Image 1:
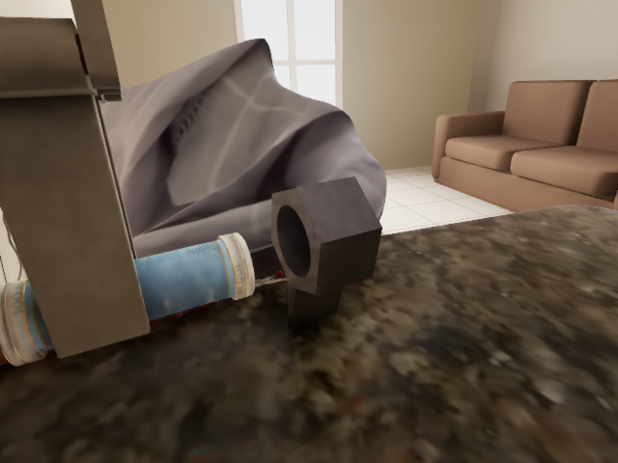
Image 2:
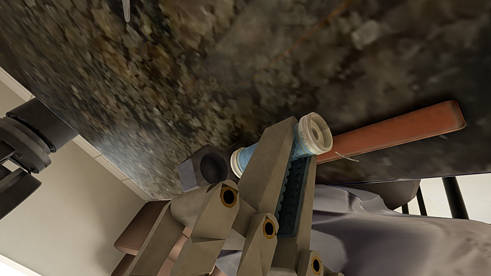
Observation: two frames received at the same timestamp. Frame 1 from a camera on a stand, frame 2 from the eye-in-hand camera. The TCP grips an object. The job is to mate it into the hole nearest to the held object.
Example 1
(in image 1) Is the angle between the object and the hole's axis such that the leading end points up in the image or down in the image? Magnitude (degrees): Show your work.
Leading end at (244, 263)
50 mm back along its center line: (59, 311)
If it were straight, that would be at (59, 311)
The difference has a component of 0.4 px up in the image
At about 3.89 px/mm, that's 0.4 / 3.89 = 0.1 mm
Its back end leans asin(0.1 / 50) = 0° that way
Answer: 0°

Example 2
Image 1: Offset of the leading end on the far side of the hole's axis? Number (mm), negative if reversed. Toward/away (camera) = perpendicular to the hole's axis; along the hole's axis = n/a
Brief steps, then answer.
Image 1: leading end at (244, 263), hole at (292, 241)
Image 2: leading end at (242, 164), hole at (214, 168)
Let g be the gap along the axis, d the offset away from image 1's camera, and s the offset downward in image 1
s ≈ 2.9 mm
In image 1 it looks 16.4 mm out along the axis: 0.92 g + 0.39 d - 0.01 s = 16.4
In image 2 it looks 5.7 mm across the axis (down is positive): 0.57 d - 0.82 s = 5.7
Solving: g = 11.8 mm, d = 14.2 mm
Answer: 14.2

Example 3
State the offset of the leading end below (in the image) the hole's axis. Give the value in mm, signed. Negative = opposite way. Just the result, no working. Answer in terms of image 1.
2.9
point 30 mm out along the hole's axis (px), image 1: (189, 266)
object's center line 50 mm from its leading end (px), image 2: (303, 139)
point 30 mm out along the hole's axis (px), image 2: (242, 154)
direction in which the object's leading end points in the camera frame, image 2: [-0.64, 0.34, 0.68]
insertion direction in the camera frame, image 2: [-0.64, 0.35, 0.69]
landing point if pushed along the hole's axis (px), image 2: (231, 169)
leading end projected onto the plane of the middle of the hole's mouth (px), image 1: (278, 254)

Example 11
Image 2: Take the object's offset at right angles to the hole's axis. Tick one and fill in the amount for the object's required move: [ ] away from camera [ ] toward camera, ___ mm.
Toward camera, 13.4 mm

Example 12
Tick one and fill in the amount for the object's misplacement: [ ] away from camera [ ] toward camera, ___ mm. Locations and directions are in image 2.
Away from camera, 13.4 mm
